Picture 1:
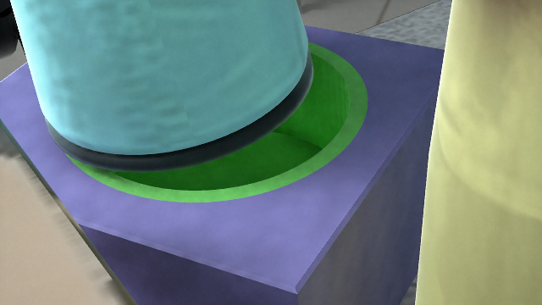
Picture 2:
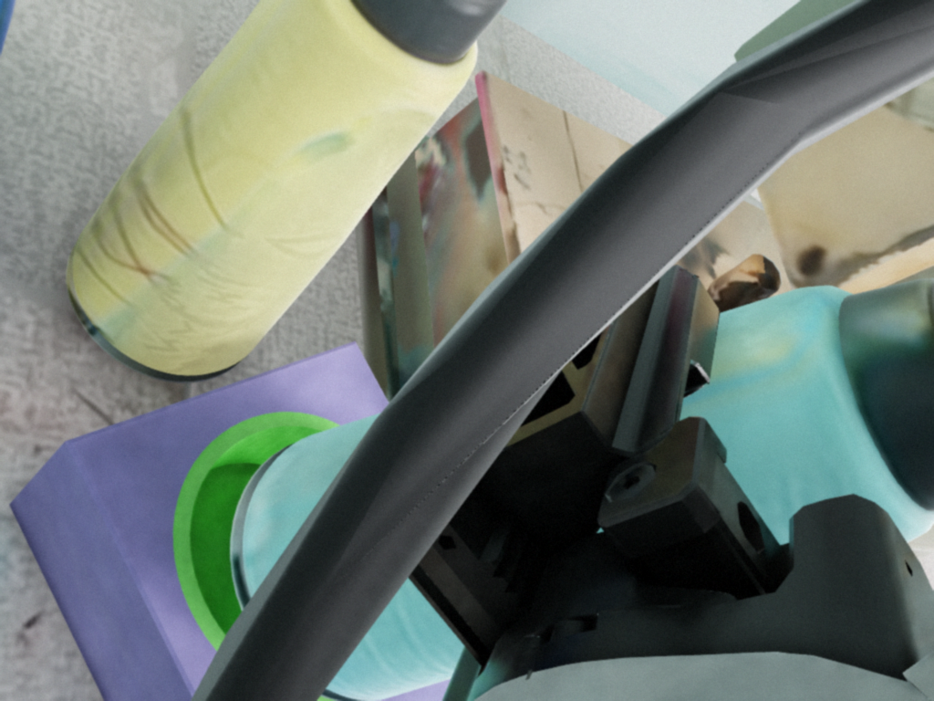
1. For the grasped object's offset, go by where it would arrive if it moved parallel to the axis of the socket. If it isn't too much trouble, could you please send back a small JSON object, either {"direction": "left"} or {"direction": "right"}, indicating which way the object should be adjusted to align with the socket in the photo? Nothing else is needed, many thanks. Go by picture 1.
{"direction": "right"}
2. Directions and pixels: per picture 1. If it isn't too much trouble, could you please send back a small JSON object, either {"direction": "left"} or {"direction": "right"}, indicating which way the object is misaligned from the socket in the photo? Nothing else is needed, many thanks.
{"direction": "left"}
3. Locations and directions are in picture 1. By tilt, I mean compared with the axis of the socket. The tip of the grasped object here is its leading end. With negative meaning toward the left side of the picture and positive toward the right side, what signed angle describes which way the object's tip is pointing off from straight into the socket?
+6°
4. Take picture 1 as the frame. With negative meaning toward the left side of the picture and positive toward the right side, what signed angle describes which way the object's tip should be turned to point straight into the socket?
-6°
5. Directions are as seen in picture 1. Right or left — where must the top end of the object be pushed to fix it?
It must be pushed to the right.
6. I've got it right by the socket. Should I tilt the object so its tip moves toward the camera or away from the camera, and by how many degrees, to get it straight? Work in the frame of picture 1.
Tip away from the camera, 2°
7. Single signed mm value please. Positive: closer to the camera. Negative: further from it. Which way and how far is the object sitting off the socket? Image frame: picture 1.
-1.8
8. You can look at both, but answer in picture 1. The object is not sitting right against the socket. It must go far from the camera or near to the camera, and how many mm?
Near to the camera, by 1.8 mm.
